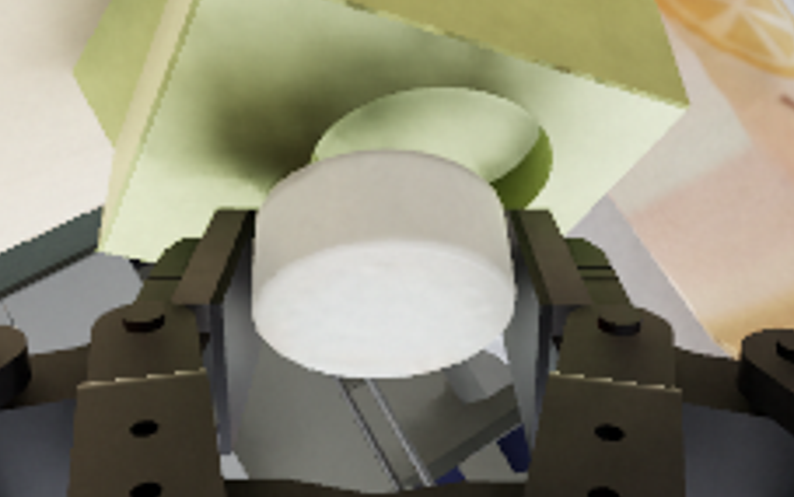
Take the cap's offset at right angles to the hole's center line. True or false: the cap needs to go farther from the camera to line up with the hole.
True

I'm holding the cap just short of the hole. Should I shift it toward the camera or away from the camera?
I should shift it away from the camera.

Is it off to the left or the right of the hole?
left

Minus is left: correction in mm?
8.9 mm

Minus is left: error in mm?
-8.9 mm
